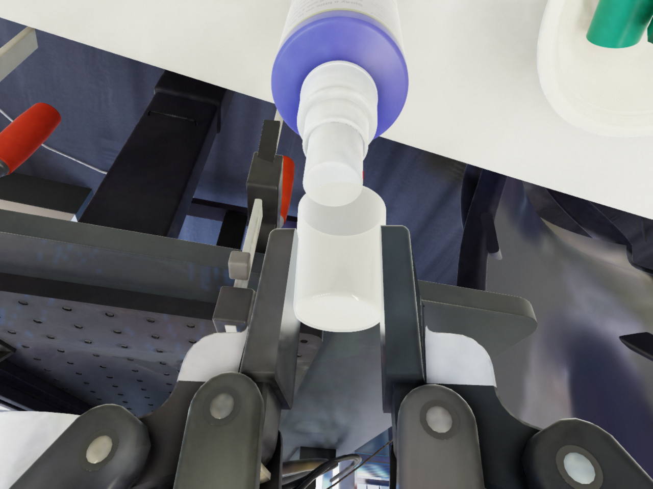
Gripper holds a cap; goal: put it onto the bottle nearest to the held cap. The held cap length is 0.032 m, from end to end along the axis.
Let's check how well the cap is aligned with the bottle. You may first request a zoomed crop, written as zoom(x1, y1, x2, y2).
zoom(230, 110, 460, 340)
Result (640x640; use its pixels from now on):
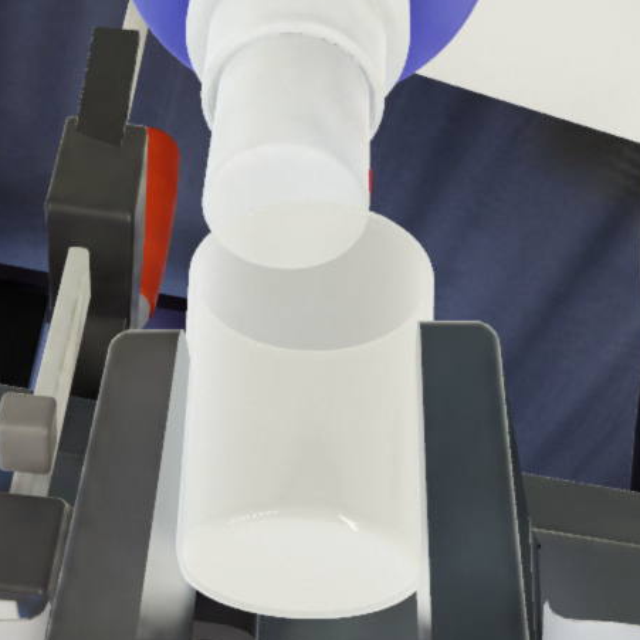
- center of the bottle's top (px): (285, 213)
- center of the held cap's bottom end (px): (310, 283)
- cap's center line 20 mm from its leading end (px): (304, 456)
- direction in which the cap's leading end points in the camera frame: [0.05, -0.83, 0.56]
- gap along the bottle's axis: 7.1 mm
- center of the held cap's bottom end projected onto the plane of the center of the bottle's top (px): (312, 235)
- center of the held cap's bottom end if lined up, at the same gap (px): (282, 262)
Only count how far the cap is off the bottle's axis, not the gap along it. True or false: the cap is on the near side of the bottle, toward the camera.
False
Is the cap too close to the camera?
No.
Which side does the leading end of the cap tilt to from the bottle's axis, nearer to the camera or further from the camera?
nearer
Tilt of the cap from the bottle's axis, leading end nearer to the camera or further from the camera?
nearer
